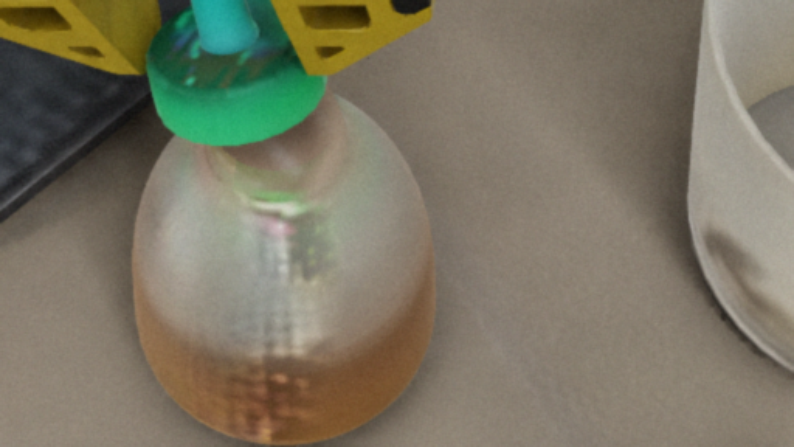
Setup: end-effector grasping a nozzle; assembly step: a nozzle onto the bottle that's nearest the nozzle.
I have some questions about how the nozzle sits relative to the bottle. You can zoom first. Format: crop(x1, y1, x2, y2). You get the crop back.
crop(50, 0, 430, 380)
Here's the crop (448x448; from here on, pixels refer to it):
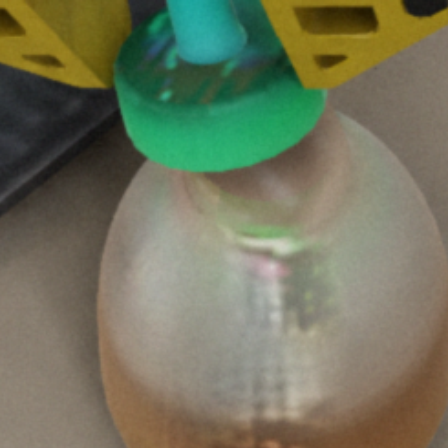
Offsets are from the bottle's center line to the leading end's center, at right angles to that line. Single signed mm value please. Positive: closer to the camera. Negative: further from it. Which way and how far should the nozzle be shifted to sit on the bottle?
2
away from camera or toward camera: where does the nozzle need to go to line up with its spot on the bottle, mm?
toward camera, 2 mm
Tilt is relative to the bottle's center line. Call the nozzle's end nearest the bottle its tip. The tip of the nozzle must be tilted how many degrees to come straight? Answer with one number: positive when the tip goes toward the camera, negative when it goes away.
-19°
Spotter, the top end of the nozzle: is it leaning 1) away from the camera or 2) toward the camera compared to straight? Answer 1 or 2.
1
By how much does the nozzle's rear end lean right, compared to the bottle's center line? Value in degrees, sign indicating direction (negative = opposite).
-6
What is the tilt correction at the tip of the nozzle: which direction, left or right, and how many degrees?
Left, 6°
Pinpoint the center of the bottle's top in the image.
(265, 135)
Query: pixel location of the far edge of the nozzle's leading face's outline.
(226, 49)
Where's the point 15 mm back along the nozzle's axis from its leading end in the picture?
(208, 31)
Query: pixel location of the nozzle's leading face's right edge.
(327, 91)
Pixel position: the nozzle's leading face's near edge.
(228, 174)
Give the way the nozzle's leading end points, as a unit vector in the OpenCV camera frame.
[0.12, 0.73, 0.68]
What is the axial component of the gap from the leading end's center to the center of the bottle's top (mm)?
6 mm
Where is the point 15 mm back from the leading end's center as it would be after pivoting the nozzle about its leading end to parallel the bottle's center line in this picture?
(221, 53)
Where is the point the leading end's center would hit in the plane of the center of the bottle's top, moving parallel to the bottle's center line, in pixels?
(229, 130)
